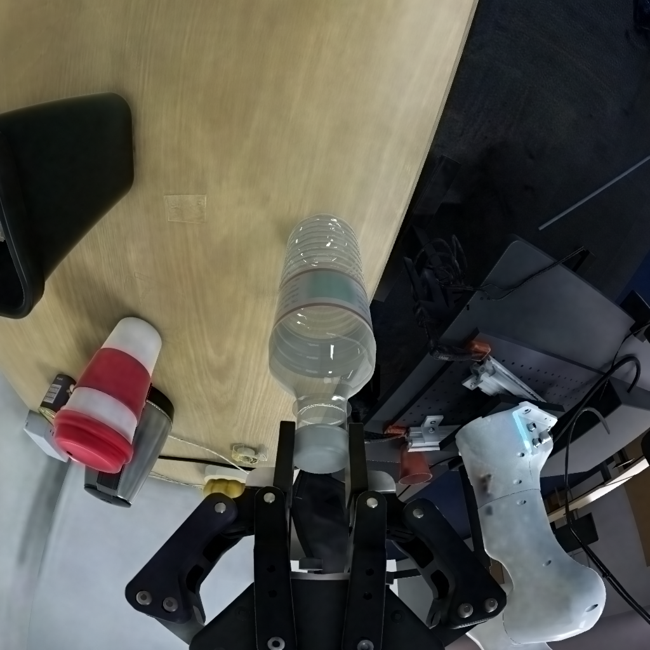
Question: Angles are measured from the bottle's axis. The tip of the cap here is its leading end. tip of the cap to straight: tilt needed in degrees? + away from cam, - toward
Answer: -6°
